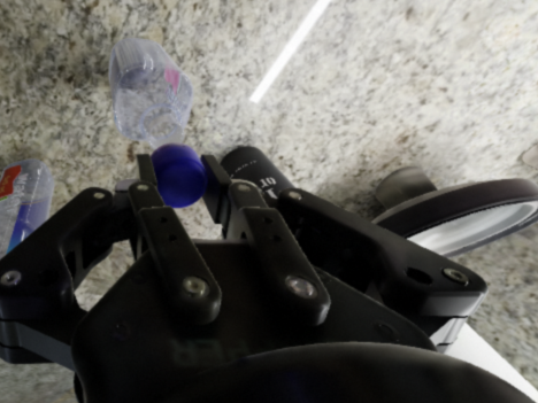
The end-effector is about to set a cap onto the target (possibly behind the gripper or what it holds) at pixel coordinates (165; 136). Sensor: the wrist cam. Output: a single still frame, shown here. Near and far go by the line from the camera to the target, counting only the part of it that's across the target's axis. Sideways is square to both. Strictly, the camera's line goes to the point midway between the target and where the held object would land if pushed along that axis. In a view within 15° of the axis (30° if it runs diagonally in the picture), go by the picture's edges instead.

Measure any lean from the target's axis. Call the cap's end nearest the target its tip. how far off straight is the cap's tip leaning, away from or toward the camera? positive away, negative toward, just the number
+9.3°
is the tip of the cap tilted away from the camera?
yes
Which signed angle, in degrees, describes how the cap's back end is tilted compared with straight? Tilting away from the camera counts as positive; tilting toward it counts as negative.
-9.3°
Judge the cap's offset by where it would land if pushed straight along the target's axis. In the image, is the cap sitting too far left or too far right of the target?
Left
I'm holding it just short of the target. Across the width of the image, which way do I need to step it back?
To the right.
